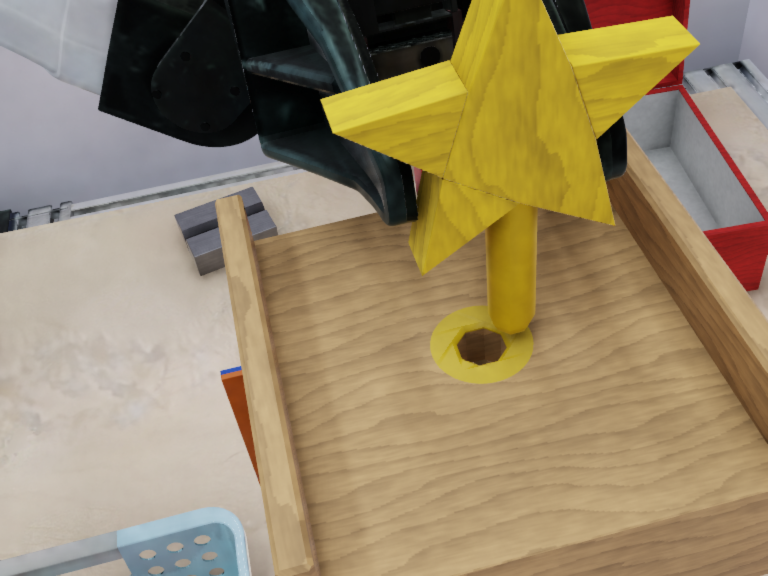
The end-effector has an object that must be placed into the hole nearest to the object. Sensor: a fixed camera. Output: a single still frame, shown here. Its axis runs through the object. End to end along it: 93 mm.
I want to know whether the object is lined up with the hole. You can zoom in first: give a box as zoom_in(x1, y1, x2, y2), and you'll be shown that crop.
zoom_in(410, 190, 630, 410)
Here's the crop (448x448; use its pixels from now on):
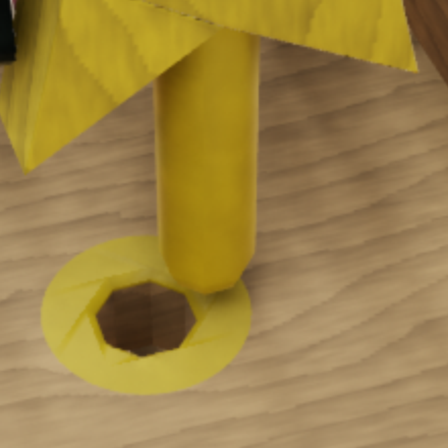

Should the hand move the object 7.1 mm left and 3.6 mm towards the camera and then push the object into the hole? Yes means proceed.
Yes. It's already straight, so go ahead.
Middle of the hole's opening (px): x=145, y=311
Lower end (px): x=206, y=267
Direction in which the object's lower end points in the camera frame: [0.10, 0.69, 0.72]
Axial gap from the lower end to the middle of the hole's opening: 3.4 mm
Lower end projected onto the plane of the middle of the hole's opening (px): x=206, y=287
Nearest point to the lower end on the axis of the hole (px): x=144, y=292
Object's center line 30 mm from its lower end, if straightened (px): x=205, y=72
